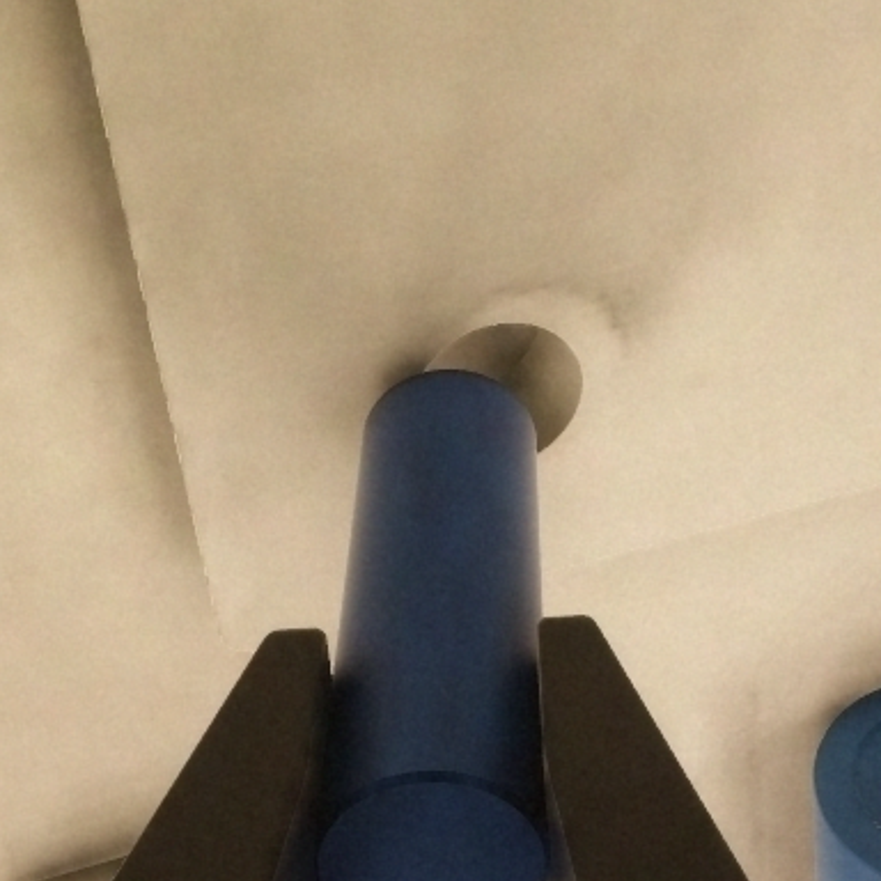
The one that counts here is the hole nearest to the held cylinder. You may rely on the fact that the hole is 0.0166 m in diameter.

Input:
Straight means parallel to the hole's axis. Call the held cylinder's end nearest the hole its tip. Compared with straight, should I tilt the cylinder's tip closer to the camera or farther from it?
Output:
Closer to the camera.
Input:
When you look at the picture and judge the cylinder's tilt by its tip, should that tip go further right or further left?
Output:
The tip should go further left.
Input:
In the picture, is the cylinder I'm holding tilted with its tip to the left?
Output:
No
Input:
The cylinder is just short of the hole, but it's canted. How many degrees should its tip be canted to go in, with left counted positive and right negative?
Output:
+13.5°
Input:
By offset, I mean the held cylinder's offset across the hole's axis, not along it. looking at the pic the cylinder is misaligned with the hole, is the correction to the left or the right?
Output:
to the right
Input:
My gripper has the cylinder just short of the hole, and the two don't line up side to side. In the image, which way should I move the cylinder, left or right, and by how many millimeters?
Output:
Right, 5.7 mm
